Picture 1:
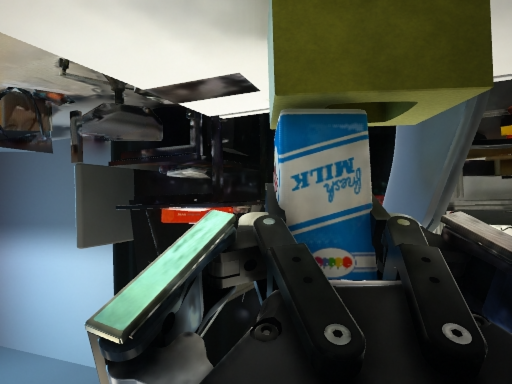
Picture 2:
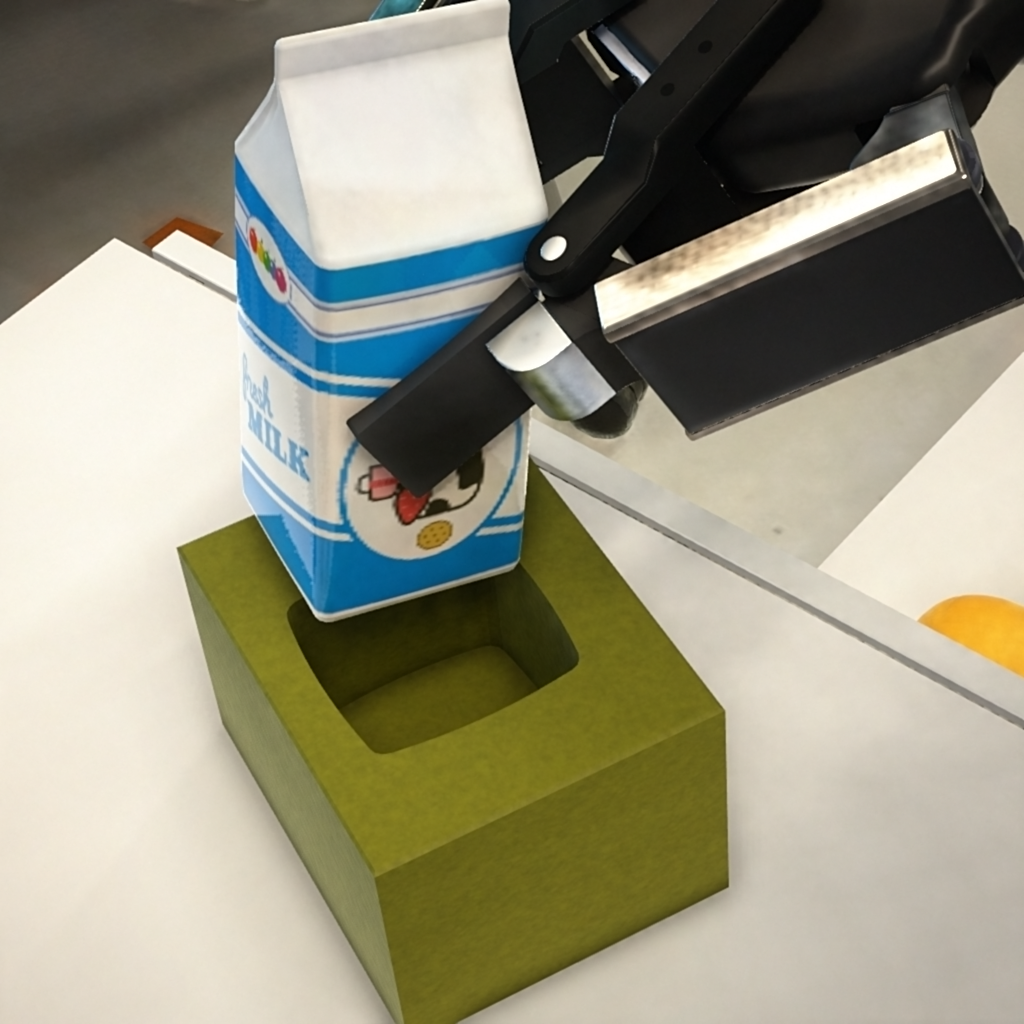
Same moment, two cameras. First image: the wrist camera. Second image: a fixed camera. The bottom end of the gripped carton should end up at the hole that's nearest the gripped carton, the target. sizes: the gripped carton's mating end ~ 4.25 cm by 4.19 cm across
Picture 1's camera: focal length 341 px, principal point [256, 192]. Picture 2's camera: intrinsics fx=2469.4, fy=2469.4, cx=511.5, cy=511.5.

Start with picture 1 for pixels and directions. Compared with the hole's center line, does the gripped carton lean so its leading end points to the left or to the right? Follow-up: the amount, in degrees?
left, 0.7°
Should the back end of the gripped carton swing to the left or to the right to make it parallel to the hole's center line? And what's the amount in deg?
left, 0.7°
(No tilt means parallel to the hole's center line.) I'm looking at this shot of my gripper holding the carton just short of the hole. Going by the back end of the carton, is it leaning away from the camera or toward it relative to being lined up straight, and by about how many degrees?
Toward the camera, 9.5°
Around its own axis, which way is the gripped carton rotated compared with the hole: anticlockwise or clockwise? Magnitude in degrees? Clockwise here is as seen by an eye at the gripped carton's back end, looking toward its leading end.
clockwise, 1.5°
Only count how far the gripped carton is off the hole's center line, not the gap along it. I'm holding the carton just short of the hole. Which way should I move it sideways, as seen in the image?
Right.
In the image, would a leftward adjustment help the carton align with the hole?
No
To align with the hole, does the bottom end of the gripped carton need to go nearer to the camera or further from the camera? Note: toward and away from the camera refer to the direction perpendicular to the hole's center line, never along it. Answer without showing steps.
further
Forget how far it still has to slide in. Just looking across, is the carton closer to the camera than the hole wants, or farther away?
closer
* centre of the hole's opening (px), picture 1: [360, 114]
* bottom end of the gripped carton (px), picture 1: [315, 124]
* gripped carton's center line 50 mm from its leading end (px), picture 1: [319, 225]
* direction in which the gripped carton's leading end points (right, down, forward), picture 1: [0.00, -0.98, 0.18]
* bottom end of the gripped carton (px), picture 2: [379, 533]
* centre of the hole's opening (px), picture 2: [431, 635]
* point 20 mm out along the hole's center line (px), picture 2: [419, 560]
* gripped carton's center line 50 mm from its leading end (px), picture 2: [386, 312]
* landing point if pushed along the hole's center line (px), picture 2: [382, 550]
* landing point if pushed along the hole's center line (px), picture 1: [315, 115]
